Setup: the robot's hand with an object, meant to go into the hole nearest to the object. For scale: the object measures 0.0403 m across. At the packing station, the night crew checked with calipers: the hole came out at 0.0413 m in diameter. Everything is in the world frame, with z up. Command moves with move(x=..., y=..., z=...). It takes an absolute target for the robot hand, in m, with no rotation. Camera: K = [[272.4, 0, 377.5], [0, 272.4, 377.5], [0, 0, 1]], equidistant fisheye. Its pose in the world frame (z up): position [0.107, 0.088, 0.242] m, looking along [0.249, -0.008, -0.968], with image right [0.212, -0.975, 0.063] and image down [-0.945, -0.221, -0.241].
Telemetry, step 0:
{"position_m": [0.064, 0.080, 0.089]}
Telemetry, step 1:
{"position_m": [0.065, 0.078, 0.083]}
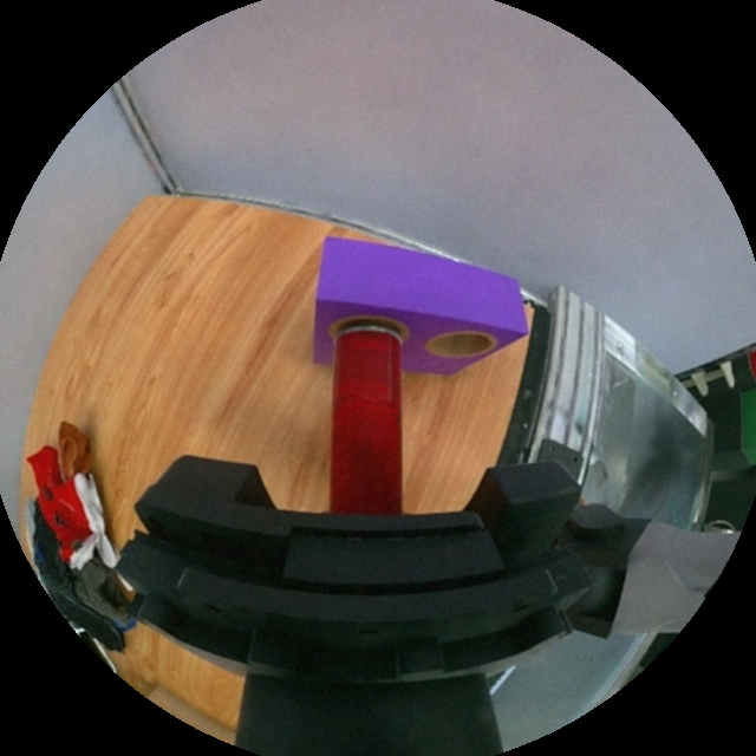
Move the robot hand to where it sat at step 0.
move(x=0.064, y=0.080, z=0.089)
